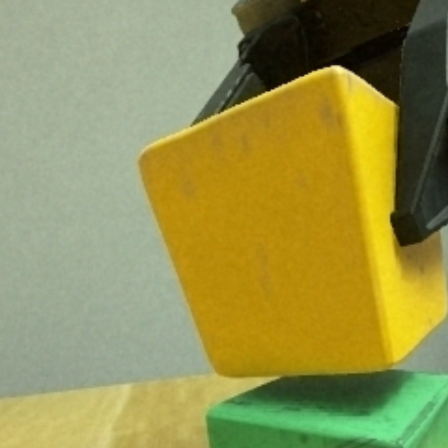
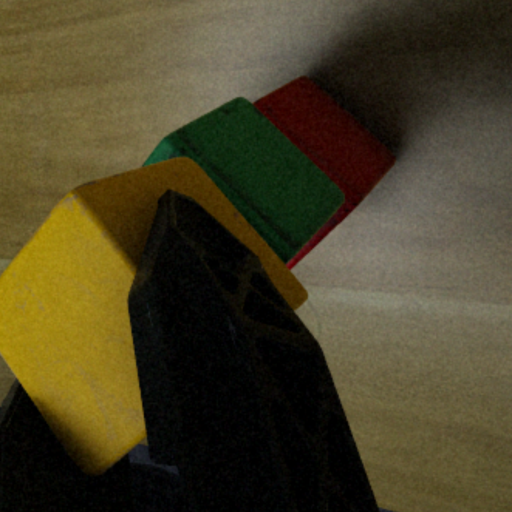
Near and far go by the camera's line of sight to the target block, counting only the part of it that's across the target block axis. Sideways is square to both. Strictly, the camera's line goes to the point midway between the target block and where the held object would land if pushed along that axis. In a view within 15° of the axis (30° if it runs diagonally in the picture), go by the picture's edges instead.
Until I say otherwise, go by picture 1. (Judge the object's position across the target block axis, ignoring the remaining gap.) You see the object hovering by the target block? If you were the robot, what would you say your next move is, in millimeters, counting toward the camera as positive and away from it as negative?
+8.6 mm

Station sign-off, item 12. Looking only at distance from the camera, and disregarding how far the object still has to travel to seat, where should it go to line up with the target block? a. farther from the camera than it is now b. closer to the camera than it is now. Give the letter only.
b

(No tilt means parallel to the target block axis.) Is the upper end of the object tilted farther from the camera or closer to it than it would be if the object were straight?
closer

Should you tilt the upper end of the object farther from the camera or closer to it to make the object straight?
farther

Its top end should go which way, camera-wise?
Away from the camera.

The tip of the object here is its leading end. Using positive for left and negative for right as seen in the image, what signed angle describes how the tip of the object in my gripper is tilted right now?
-10°

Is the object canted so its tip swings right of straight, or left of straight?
Right

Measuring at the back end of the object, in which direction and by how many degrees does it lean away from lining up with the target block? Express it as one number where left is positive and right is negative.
+10°
